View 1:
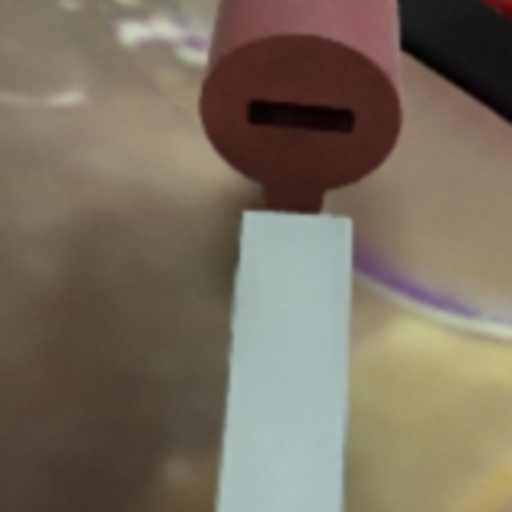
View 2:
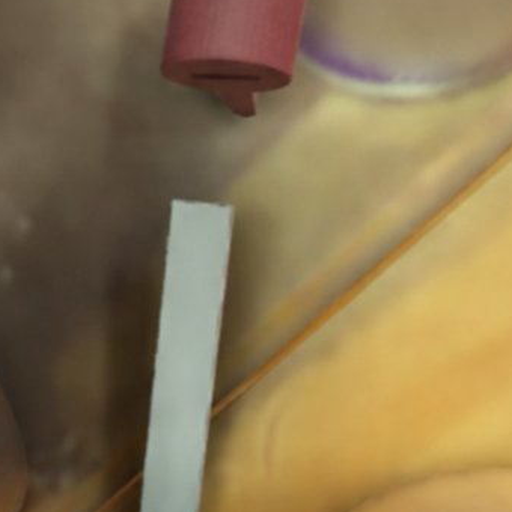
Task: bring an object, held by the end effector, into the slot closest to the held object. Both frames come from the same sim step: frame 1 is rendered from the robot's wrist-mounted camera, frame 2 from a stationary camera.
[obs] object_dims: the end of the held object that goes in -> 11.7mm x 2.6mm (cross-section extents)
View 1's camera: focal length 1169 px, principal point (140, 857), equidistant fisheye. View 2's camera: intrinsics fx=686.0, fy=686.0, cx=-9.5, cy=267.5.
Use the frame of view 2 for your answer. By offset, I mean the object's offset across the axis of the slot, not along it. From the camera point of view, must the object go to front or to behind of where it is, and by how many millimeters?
To behind, 2.2 mm
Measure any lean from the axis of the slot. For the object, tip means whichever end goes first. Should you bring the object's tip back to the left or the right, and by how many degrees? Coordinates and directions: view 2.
The right, 3°
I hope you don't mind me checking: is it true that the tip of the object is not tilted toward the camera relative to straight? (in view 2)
No
